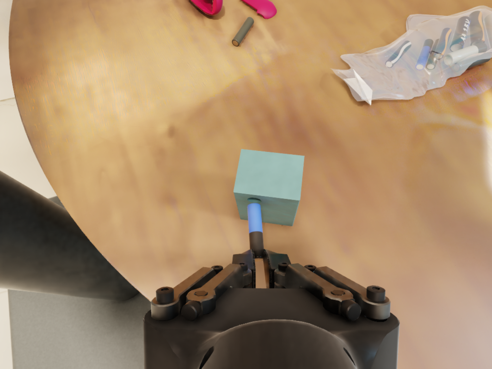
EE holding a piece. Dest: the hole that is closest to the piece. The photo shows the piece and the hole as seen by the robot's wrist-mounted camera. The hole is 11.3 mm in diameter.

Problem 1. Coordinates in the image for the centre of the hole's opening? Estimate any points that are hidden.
(254, 200)
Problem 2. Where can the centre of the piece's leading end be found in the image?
(253, 204)
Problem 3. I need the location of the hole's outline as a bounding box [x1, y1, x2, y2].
[247, 197, 261, 202]
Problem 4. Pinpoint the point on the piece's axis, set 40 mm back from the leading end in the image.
(257, 254)
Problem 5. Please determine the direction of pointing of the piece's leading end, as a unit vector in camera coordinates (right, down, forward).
[-0.05, -0.87, 0.49]
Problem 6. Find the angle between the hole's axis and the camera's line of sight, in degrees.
70°
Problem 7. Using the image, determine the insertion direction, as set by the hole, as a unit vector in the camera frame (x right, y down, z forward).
[0.16, -0.91, 0.38]
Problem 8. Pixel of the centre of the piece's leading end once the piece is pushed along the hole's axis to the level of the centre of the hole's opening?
(254, 200)
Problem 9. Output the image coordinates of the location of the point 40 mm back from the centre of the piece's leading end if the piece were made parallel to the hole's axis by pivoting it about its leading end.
(245, 255)
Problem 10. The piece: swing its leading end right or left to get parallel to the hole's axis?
Right
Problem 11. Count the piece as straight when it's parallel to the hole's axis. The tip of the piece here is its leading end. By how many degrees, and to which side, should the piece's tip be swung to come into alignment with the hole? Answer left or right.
12 degrees, right
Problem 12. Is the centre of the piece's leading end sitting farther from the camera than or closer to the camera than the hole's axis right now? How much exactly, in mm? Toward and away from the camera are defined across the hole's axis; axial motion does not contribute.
Can't tell exactly from this view: somewhere between 8.0 mm closer and 3.0 mm farther. I'd look again from closer, or from another side.
